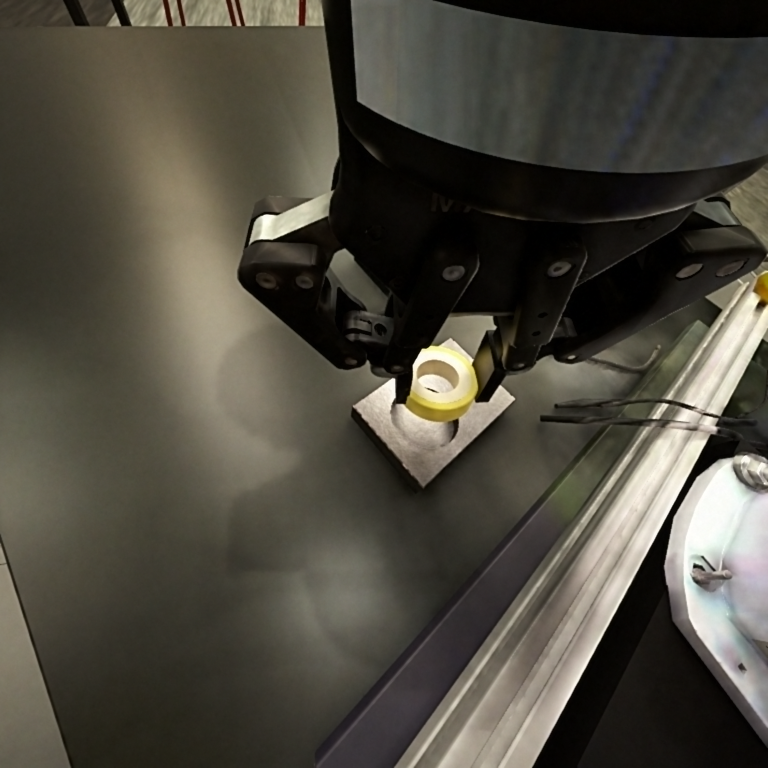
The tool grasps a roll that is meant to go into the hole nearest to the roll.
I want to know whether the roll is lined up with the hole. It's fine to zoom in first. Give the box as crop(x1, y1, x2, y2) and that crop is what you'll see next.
crop(350, 310, 520, 480)
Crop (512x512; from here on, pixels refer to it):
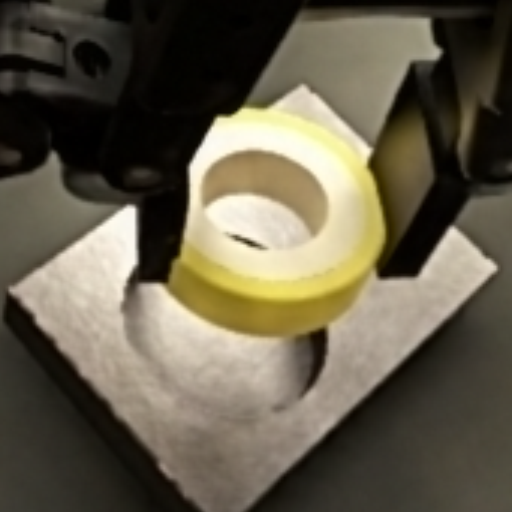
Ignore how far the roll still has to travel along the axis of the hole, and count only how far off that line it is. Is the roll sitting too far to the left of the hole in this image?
Yes
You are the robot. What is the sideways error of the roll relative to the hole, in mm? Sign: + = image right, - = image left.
-2.2 mm
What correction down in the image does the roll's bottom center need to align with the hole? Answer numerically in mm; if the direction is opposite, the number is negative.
4.0
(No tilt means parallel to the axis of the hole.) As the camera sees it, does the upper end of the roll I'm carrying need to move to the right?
Yes
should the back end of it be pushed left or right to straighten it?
right
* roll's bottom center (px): (253, 242)
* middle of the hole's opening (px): (225, 319)
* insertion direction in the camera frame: [-0.16, 0.47, 0.87]
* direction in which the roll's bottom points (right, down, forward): [-0.02, 0.53, 0.85]
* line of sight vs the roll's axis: 33°
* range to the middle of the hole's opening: 20.2 cm
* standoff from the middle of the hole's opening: 27.9 mm
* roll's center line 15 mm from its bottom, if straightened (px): (278, 202)
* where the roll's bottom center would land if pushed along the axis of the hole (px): (214, 301)
